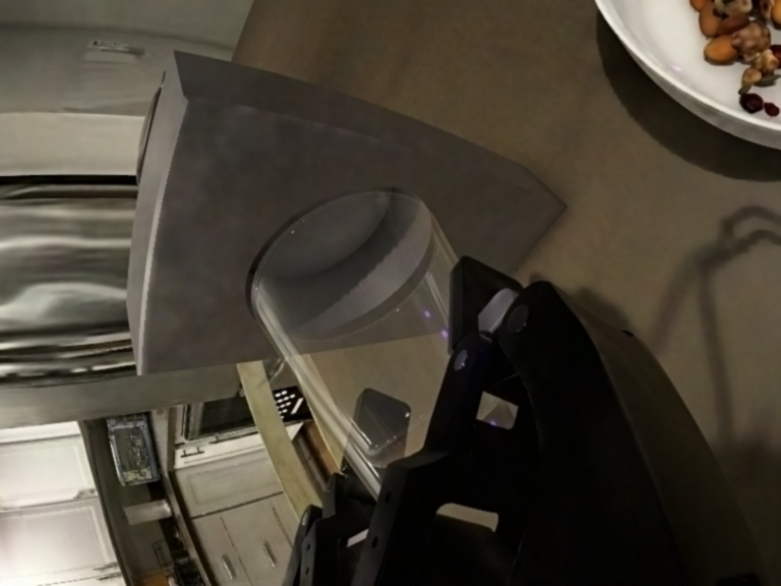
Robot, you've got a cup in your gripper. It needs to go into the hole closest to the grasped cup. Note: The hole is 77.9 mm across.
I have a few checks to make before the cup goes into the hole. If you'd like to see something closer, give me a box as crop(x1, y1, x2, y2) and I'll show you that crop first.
crop(180, 90, 570, 480)
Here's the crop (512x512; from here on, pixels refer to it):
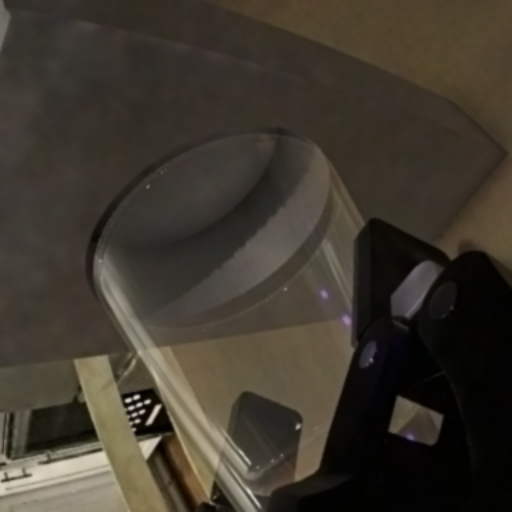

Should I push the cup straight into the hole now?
Not yet. Swing the cup's back end 5.0 degrees to the far side, pivoting on its leading end. Then slide it straight in.

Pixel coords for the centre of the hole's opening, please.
(215, 236)

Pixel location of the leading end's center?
(224, 246)

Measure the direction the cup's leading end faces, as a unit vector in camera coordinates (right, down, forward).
[-0.45, -0.70, 0.55]

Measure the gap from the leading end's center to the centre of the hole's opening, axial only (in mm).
5 mm

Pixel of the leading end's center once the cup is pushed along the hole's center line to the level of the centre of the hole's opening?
(216, 234)

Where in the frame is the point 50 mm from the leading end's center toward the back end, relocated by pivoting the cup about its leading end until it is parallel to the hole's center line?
(315, 394)

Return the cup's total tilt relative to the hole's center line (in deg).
5.1 degrees
